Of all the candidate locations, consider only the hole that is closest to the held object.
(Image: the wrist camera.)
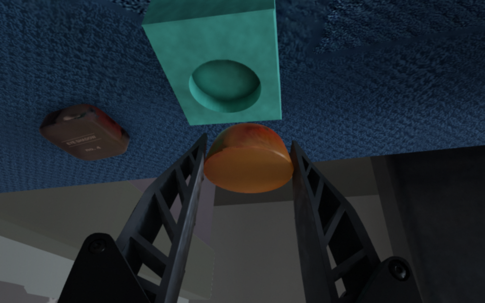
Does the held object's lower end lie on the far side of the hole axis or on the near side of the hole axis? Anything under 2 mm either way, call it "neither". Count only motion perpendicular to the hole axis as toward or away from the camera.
neither
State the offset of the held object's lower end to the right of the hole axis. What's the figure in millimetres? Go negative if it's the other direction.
13.8
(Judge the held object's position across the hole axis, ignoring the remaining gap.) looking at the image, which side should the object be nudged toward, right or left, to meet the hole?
left
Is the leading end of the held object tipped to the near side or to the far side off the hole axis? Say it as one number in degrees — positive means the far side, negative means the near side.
1
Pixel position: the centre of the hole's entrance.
x=225, y=88
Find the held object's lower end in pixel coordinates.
x=248, y=142
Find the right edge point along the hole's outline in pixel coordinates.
x=261, y=91
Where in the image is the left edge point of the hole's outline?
x=188, y=86
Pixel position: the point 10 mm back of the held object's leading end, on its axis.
x=248, y=160
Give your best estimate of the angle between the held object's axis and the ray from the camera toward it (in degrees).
54
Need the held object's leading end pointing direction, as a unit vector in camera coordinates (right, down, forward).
[0.04, -0.82, 0.57]
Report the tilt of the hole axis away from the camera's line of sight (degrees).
45
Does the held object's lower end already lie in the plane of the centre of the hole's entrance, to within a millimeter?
No
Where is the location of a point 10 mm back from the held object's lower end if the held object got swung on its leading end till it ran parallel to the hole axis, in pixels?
x=248, y=160
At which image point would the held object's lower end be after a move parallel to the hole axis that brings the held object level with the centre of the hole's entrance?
x=250, y=92
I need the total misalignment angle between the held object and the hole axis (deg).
1
